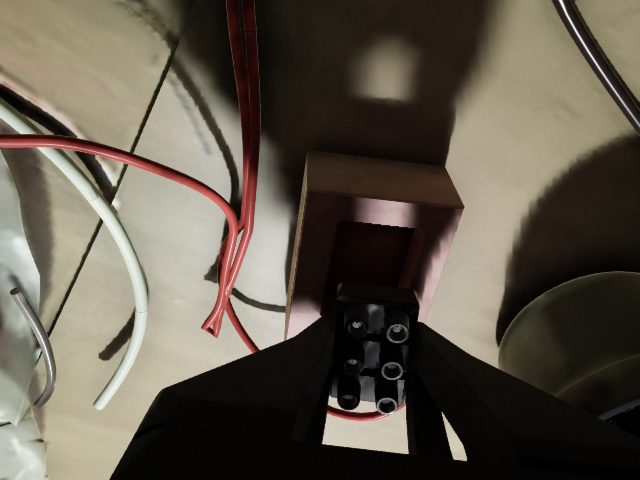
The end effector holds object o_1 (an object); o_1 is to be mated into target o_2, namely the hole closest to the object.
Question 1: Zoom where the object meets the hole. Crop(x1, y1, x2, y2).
crop(170, 150, 500, 480)
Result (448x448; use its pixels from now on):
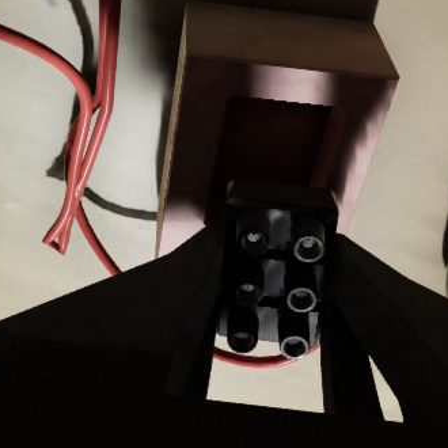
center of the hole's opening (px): [271, 171]
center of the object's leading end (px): [273, 250]
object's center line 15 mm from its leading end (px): [274, 292]
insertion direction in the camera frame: [-0.02, -0.56, 0.83]
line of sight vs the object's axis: 31°
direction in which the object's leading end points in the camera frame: [0.08, -0.35, 0.93]
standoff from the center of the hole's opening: 0.0058 m
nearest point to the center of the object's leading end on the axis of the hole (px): [274, 190]
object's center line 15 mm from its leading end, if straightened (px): [281, 307]
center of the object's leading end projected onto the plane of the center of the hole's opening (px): [270, 230]

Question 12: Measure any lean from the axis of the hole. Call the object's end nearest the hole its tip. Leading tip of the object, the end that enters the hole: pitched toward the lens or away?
Away

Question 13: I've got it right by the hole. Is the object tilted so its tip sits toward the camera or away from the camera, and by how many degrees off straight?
Tip away from the camera, 14°

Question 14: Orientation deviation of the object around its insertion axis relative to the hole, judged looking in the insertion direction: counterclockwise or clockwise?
counterclockwise

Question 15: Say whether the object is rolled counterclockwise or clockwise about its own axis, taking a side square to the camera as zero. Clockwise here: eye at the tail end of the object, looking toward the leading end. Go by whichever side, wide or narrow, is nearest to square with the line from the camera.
clockwise

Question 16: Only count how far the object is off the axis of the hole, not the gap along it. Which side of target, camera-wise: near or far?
Far.

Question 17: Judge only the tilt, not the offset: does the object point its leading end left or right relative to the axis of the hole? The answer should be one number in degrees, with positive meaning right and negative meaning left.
3

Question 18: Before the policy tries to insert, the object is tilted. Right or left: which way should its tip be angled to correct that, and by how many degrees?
Left, 3 degrees

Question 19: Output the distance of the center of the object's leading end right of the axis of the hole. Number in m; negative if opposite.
-0.0019

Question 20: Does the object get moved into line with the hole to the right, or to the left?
right
